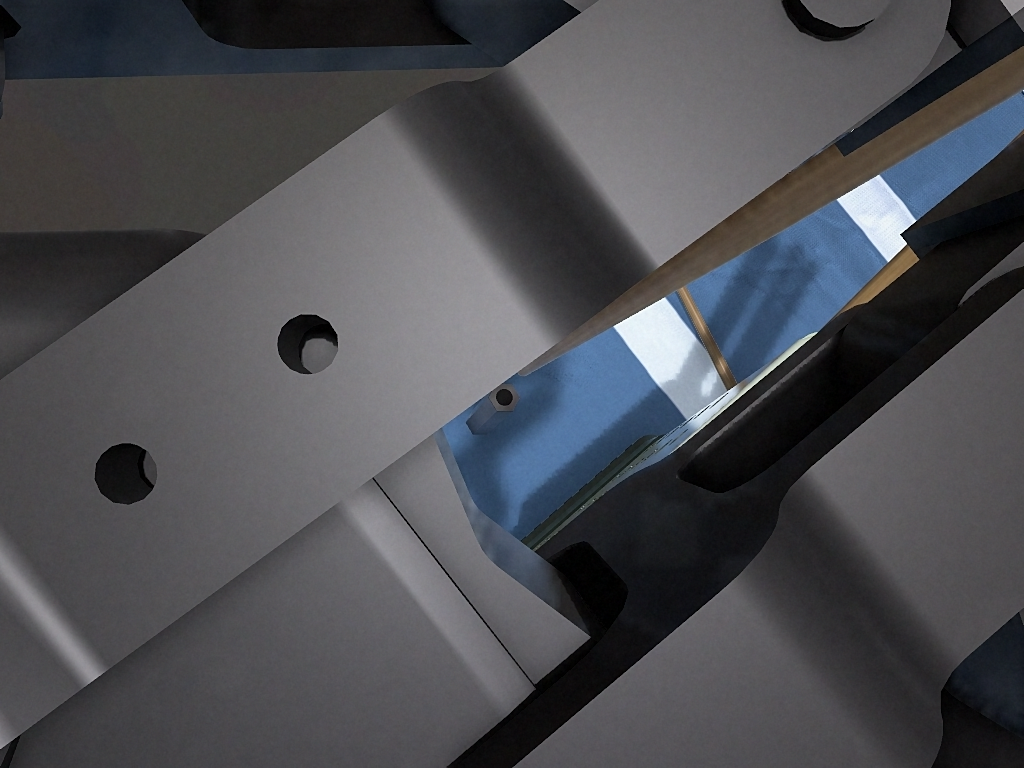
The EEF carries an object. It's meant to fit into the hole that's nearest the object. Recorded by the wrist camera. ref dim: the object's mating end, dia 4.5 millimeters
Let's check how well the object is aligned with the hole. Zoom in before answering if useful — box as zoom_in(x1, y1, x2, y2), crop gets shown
zoom_in(470, 320, 570, 420)
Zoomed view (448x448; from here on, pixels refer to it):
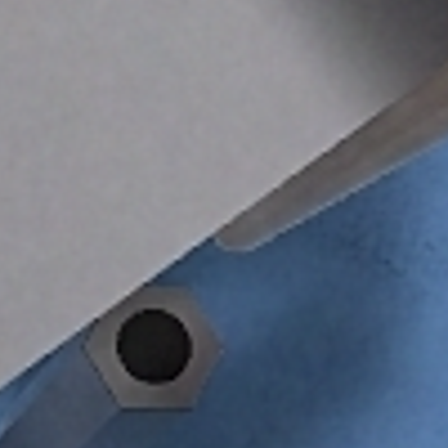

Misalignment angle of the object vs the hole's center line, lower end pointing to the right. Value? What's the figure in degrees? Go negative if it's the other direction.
-1

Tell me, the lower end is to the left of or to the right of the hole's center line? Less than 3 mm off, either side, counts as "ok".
ok

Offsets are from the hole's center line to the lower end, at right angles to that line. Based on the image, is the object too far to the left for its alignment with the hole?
Yes

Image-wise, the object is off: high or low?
High

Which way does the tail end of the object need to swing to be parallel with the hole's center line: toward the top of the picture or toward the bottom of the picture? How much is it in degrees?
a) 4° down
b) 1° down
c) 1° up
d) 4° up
d
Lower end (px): (230, 232)
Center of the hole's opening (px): (154, 346)
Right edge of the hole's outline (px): (192, 348)
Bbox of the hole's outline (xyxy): [116, 309, 191, 384]
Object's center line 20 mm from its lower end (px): (298, 188)
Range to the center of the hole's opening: 33.1 cm
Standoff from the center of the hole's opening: 34.3 mm
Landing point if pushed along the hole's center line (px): (140, 326)
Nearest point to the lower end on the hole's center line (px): (245, 254)
